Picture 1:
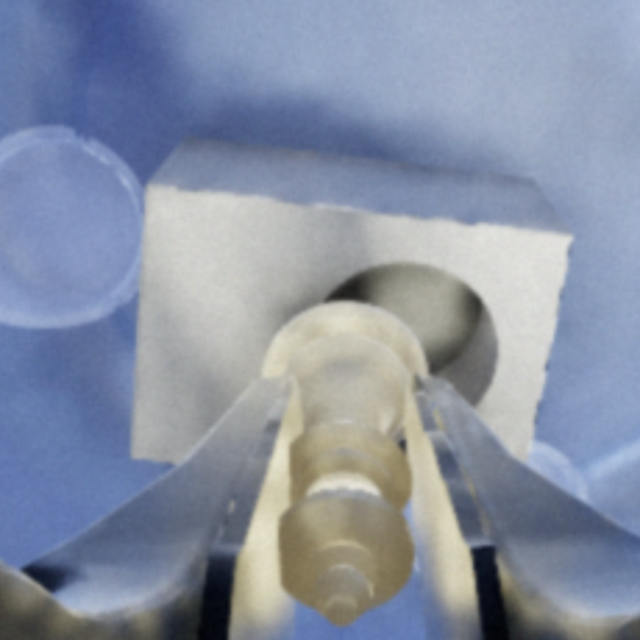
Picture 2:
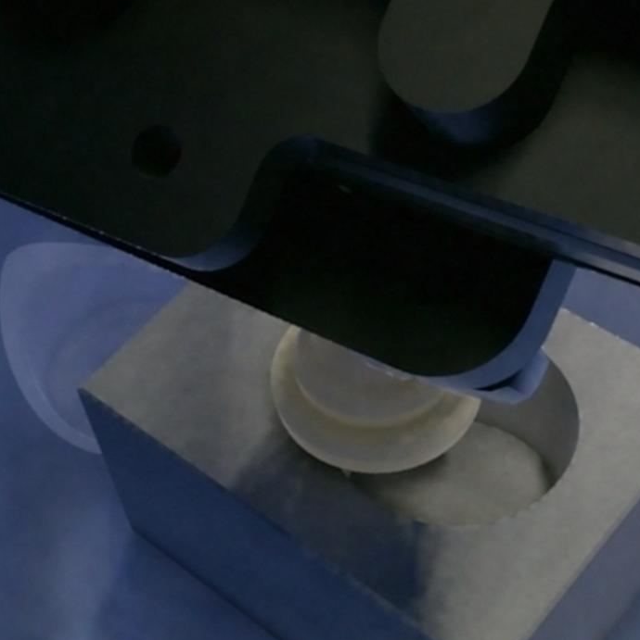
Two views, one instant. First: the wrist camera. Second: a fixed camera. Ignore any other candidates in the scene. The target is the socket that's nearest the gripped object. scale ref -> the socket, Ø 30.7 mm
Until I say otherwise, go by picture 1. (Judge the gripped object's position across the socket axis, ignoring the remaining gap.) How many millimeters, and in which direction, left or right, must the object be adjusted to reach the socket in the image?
9.2 mm, right

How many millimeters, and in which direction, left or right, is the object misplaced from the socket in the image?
9.2 mm, left

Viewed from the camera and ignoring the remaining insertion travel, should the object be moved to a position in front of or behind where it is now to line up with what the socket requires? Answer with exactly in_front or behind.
in_front

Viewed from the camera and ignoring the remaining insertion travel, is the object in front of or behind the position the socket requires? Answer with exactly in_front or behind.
behind
